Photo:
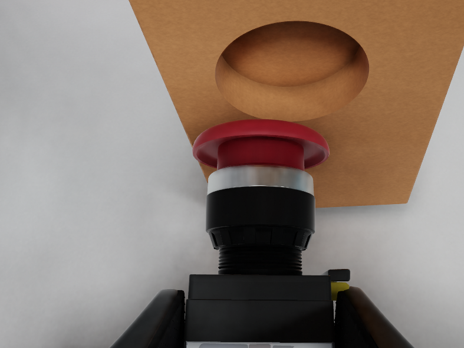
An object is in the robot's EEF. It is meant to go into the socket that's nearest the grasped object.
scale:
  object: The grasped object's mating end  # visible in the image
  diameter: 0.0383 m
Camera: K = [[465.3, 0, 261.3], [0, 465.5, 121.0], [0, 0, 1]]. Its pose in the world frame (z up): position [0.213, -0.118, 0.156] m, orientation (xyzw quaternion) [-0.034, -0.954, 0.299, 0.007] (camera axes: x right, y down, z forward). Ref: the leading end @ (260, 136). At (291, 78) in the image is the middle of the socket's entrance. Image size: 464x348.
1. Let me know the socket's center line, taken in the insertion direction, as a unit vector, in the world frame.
[-0.06, -1.00, 0.00]
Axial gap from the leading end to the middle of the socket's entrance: 5.5 mm

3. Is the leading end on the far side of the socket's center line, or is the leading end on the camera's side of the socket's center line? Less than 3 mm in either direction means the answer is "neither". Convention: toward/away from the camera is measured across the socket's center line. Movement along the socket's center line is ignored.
Far side

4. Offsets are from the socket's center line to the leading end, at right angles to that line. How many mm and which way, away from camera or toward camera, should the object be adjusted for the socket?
18.9 mm toward the camera.
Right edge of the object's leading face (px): (322, 136)

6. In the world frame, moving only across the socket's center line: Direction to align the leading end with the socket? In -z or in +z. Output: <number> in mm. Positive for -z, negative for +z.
-19.2

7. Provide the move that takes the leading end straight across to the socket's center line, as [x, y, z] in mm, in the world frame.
[-8.1, 0.5, 19.2]
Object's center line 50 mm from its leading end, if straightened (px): (261, 324)

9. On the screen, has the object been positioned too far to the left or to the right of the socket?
It has been positioned too far to the left.

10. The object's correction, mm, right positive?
8.7 mm

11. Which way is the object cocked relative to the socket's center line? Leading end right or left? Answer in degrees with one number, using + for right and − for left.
1

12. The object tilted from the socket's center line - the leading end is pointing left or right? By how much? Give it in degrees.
Right, 1 deg

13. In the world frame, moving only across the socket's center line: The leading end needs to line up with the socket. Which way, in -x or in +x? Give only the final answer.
-x

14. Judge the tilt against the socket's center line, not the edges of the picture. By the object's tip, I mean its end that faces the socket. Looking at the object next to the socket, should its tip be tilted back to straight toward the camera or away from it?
Its tip should be tilted back away from the camera.

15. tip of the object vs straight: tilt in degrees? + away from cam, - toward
-14°
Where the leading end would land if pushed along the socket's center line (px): (260, 120)
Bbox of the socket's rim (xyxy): [215, 21, 368, 121]

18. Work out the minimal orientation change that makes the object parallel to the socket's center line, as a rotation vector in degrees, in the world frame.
[14, -1, 1]
